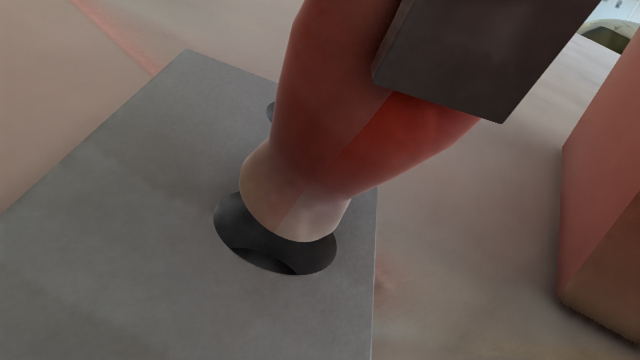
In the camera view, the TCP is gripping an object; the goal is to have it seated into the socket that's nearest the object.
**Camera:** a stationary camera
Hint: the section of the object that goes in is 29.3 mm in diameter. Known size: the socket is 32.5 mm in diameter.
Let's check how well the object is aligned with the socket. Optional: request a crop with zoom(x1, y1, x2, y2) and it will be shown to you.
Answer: zoom(100, 10, 450, 360)
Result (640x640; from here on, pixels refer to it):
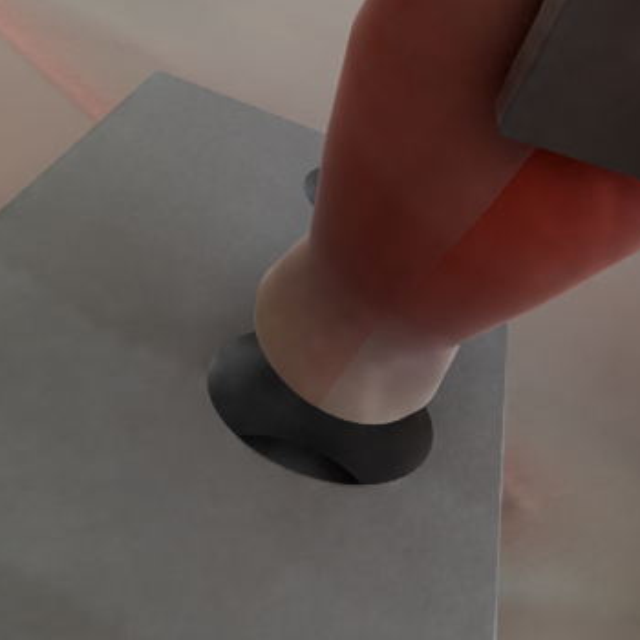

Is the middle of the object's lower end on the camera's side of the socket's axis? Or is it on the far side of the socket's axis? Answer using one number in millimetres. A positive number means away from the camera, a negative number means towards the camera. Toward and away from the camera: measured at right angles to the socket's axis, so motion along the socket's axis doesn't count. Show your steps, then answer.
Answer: Leading end at (341, 346), socket at (323, 400)
Gap along the axis ≈ 7.4 mm
Pushed straight in, it lands at (324, 387)
Its miss has a component of 12.8 px away from the camera
Scale that way ≈ 4.16 px/mm
Offset = 12.8 / 4.16 = 3.1 mm
Answer: 3.1

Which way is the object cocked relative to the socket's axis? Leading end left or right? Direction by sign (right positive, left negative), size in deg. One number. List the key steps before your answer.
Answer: Leading end at (341, 346)
30 mm back along its center line: (459, 189)
If it were straight, that would be at (417, 151)
The difference has a component of 52.3 px right
At about 8.28 px/mm, that's 52.3 / 8.28 = 6.3 mm
Its top leans asin(6.3 / 30) = 12° that way, so its leading end points left
Answer: -12

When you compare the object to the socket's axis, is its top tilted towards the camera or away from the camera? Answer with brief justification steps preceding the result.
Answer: If it were straight, the object would be seen about 58° from end-on
It's seen about 51° from end-on
Its top leans 58 - 51 = 7° towards the camera, so its leading end points away from the camera
Answer: towards

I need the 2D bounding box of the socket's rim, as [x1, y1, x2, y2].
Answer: [207, 329, 433, 484]

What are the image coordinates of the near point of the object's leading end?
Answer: (313, 408)

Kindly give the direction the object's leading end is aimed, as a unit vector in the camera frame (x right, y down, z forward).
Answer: [-0.50, 0.64, 0.58]
